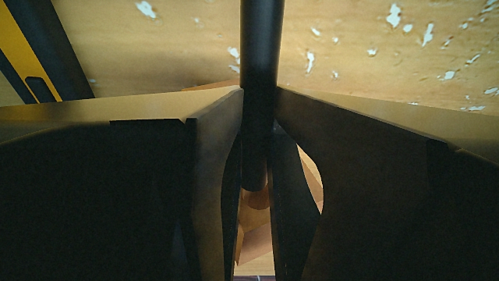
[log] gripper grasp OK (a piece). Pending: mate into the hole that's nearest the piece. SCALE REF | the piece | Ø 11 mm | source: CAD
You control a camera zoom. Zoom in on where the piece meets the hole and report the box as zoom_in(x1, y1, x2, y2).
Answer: zoom_in(200, 80, 370, 250)
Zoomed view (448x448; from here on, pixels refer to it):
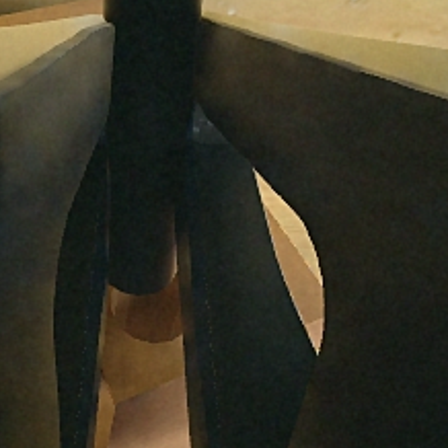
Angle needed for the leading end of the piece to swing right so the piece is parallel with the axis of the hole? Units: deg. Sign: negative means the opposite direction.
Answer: -6
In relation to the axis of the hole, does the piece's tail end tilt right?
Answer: No
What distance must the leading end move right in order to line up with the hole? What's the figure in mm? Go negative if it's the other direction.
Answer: 3.1
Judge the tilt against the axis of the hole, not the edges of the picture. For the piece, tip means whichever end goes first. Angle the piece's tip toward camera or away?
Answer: away
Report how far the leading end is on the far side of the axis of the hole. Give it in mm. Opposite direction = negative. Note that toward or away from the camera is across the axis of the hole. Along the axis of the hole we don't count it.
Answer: 1.3
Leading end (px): (138, 272)
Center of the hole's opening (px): (153, 303)
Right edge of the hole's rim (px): (195, 313)
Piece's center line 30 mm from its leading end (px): (147, 95)
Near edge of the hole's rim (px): (145, 342)
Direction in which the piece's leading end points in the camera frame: [-0.03, 0.81, 0.59]
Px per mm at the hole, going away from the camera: 5.8
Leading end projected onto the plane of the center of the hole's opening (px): (134, 291)
